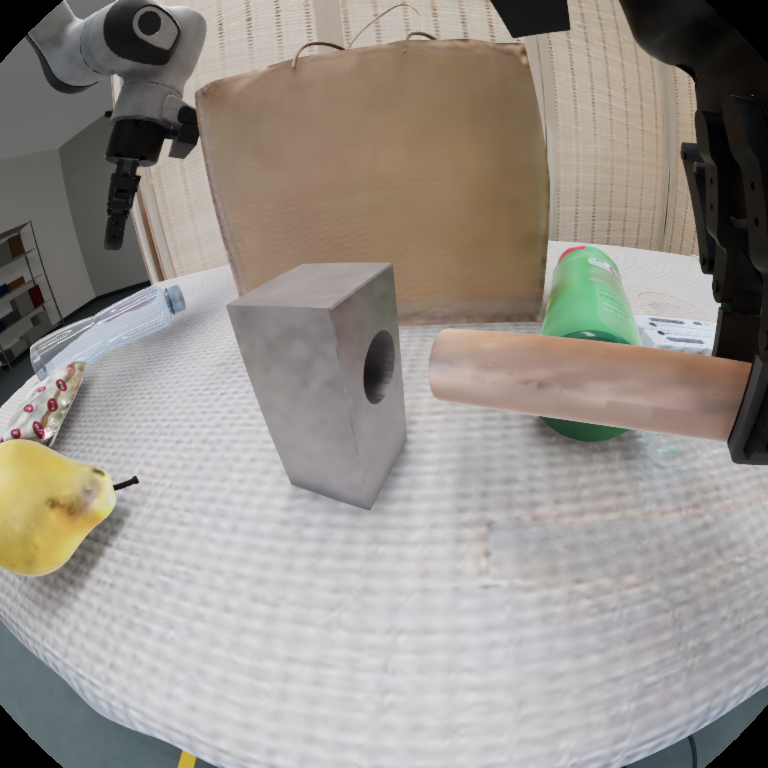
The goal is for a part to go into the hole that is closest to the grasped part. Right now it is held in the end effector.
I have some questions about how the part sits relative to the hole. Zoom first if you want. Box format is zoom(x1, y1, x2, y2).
zoom(318, 130, 768, 580)
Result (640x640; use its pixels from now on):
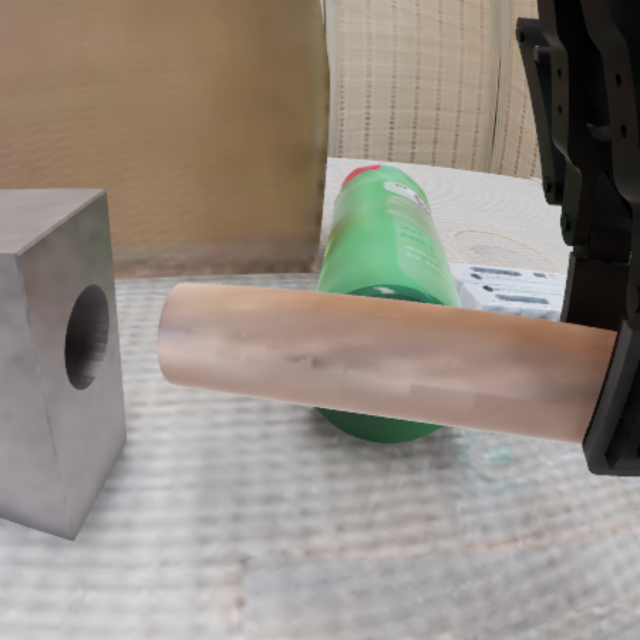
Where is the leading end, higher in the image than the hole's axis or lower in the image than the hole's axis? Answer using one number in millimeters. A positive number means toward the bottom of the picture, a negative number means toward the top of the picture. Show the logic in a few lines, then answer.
Leading end at [176, 333], hole at [88, 337]
Gap along the axis ≈ 23.1 mm
Pushed straight in, it lands at [101, 323]
Its miss has a component of 15.7 px toward the top of the picture
Scale that way ≈ 3.43 px/mm
Offset = 15.7 / 3.43 = 4.6 mm
=> -4.6
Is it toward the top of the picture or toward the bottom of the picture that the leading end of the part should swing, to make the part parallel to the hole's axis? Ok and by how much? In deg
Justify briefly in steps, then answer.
Leading end at [176, 333]
50 mm back along its center line: [354, 353]
If it were straight, that would be at [351, 359]
The difference has a component of 5.2 px toward the top of the picture
At about 3.83 px/mm, that's 5.2 / 3.83 = 1.4 mm
Its tail end leans asin(1.4 / 50) = 2° that way, so its leading end points toward the bottom of the picture
=> up, 2 deg
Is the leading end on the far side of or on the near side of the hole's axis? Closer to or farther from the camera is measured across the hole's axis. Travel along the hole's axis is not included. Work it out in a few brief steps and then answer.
Leading end at [176, 333], hole at [88, 337]
Gap along the axis ≈ 23.1 mm
Pushed straight in, it lands at [101, 323]
Its miss has a component of 10.3 px to the far side
Scale that way ≈ 1.3 px/mm
Offset = 10.3 / 1.3 = 7.9 mm
=> far side
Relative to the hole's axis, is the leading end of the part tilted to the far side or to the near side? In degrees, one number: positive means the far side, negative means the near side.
9
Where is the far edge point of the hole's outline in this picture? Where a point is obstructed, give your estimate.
[107, 339]
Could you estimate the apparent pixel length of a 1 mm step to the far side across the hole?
1.4
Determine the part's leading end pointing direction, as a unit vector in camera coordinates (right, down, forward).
[-0.85, -0.12, 0.51]
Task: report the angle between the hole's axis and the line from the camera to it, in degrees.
67 deg
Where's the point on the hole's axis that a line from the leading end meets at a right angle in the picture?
[167, 348]
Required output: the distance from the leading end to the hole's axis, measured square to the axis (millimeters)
9.2 mm
